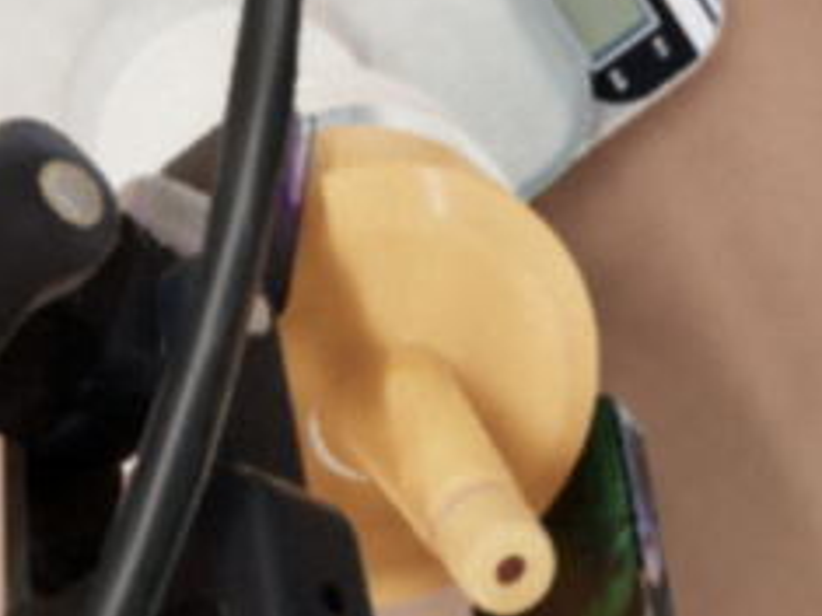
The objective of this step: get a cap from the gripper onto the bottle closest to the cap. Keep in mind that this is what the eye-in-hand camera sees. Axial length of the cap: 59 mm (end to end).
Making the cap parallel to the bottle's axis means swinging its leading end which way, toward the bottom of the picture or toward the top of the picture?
Down

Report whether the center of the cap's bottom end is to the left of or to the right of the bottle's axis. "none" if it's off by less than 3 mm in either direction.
Left

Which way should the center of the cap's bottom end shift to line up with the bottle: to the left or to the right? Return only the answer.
Right

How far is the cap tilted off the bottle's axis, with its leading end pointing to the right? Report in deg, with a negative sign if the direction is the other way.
-1

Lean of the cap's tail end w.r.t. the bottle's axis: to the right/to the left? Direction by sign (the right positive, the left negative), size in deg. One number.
1

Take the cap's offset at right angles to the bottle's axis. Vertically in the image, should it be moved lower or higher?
Higher

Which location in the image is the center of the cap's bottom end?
[347, 333]

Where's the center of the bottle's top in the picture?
[343, 260]

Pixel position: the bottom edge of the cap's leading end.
[343, 535]

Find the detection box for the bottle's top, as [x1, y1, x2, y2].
[166, 82, 512, 435]

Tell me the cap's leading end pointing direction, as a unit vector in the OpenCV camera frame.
[-0.23, -0.11, 0.97]

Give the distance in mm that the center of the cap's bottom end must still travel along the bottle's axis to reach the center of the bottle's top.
22.4 mm

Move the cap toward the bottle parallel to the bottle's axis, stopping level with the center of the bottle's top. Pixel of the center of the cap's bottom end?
[311, 288]
